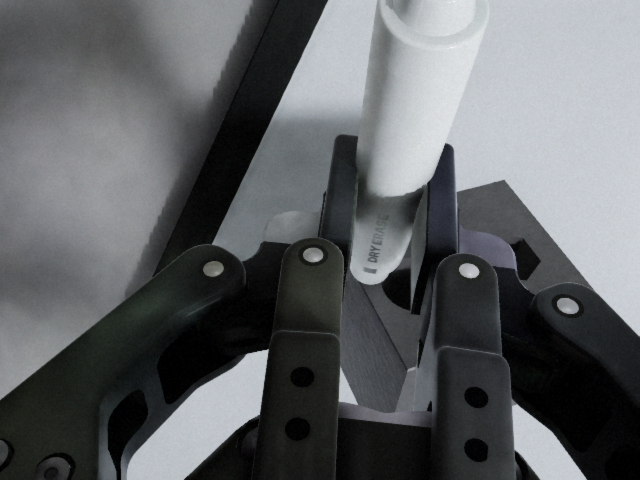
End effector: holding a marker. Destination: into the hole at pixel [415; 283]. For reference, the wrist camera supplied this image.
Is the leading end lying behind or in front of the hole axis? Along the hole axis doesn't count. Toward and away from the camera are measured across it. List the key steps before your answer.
Leading end at (369,266), hole at (415,283)
Gap along the axis ≈ 2.2 mm
Pushed straight in, it lands at (369,270)
Its miss has a component of 2.3 px away from the viewer
Scale that way ≈ 2.4 px/mm
Offset = 2.3 / 2.4 = 1.0 mm
Final answer: behind

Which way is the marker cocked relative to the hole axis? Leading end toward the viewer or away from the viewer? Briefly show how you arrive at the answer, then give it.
If it were straight, the marker would be seen about 40° from end-on
It's seen about 23° from end-on
Its tail end leans 40 - 23 = 17° toward the viewer, so its leading end points away from the viewer
Final answer: away
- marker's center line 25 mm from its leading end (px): (377,234)
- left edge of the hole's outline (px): (381,276)
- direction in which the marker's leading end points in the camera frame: [-0.02, 0.41, 0.91]
